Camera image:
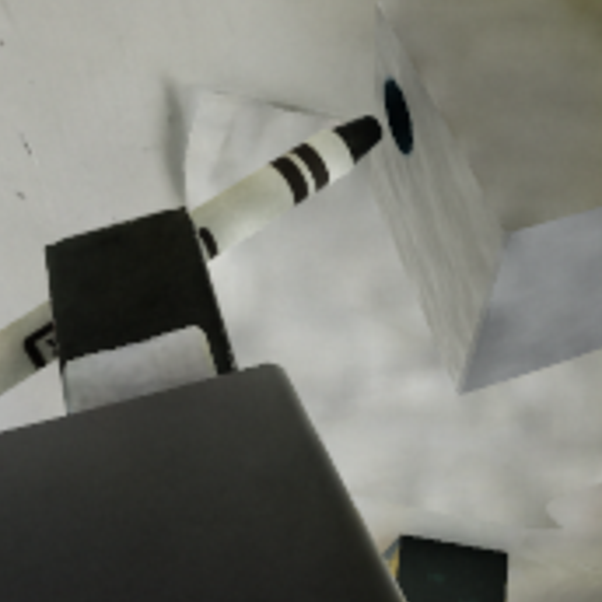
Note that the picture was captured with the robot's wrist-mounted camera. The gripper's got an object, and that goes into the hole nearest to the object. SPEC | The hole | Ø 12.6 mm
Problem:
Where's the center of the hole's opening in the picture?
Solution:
(397, 116)

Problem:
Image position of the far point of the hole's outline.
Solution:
(387, 119)

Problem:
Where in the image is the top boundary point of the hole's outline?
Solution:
(388, 78)

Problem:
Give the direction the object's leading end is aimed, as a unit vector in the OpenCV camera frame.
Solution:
[0.80, -0.52, 0.31]

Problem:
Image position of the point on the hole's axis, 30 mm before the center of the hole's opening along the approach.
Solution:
(214, 161)

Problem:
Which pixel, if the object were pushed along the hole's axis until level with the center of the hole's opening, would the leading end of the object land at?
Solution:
(390, 122)

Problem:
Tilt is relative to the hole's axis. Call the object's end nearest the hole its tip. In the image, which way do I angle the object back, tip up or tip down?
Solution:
Tip down

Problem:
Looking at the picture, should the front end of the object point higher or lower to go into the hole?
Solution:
lower

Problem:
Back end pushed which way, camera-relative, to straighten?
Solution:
Away from the camera.

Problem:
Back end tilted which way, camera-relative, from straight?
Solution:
Toward the camera.

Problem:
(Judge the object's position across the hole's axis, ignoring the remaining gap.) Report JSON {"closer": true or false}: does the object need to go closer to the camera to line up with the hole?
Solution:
{"closer": true}

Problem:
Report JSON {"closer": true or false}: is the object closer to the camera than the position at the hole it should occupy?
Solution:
{"closer": false}
